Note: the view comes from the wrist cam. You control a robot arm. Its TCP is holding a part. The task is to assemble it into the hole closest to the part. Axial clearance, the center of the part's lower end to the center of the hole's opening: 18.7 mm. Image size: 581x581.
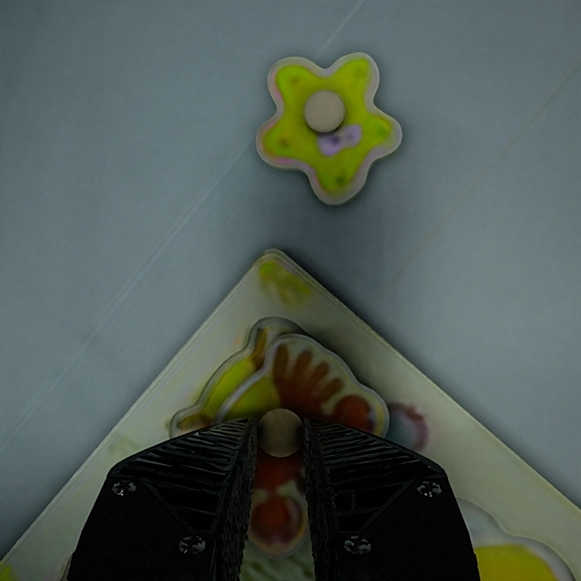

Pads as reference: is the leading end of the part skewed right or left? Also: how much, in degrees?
0°
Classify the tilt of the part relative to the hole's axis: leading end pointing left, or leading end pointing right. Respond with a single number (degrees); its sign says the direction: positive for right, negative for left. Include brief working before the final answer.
Leading end at (284, 442)
10 mm back along its center line: (284, 441)
If it were straight, that would be at (278, 449)
The difference has a component of 5.9 px right
At about 3.53 px/mm, that's 5.9 / 3.53 = 1.7 mm
Its tail end leans asin(1.7 / 10) = 10° that way, so its leading end points left
Answer: -10
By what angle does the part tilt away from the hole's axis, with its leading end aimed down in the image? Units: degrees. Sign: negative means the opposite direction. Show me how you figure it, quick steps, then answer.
Leading end at (284, 442)
10 mm back along its center line: (284, 441)
If it were straight, that would be at (278, 449)
The difference has a component of 8.0 px up in the image
At about 3.61 px/mm, that's 8.0 / 3.61 = 2.2 mm
Its tail end leans asin(2.2 / 10) = 13° that way, so its leading end points down in the image
Answer: +13
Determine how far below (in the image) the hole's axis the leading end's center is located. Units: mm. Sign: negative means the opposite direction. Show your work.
Leading end at (284, 442), hole at (263, 416)
Gap along the axis ≈ 18.7 mm
Pushed straight in, it lands at (294, 432)
Its miss has a component of 14.6 px down in the image
Scale that way ≈ 3.12 px/mm
Offset = 14.6 / 3.12 = 4.7 mm
Answer: +4.7
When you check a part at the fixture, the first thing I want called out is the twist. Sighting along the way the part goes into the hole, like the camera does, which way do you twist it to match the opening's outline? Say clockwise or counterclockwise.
clockwise
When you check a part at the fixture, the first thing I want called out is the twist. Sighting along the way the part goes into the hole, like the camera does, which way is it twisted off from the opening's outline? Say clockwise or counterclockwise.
counterclockwise
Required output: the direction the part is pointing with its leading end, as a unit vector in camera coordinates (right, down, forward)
[-0.01, 0.26, 0.96]
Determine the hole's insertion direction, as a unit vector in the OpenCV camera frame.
[0.16, 0.04, 0.99]
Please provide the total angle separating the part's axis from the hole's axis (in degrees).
16
